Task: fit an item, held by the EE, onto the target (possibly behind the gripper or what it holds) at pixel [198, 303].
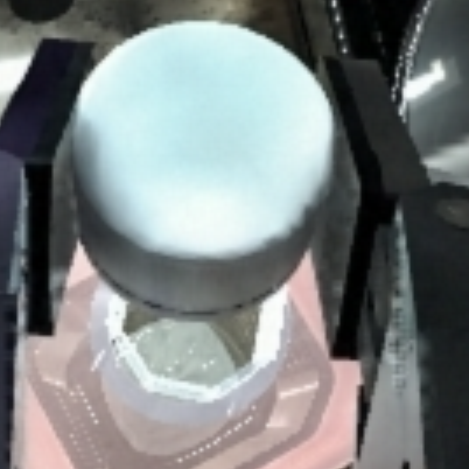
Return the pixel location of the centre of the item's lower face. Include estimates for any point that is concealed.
[195, 207]

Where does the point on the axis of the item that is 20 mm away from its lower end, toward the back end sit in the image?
[203, 145]

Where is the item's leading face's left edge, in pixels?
[76, 206]

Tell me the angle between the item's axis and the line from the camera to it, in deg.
21 deg

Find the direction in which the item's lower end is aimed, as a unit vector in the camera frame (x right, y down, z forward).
[-0.02, 0.42, 0.91]

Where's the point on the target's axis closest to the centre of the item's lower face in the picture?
[202, 292]

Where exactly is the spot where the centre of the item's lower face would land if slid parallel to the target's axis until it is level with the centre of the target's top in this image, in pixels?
[192, 225]

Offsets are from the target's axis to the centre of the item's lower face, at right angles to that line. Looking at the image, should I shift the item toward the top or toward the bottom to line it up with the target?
Shift it toward the bottom of the image.

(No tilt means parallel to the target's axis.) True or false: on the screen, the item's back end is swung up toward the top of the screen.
True

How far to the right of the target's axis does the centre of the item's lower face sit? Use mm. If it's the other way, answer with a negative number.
-0.9
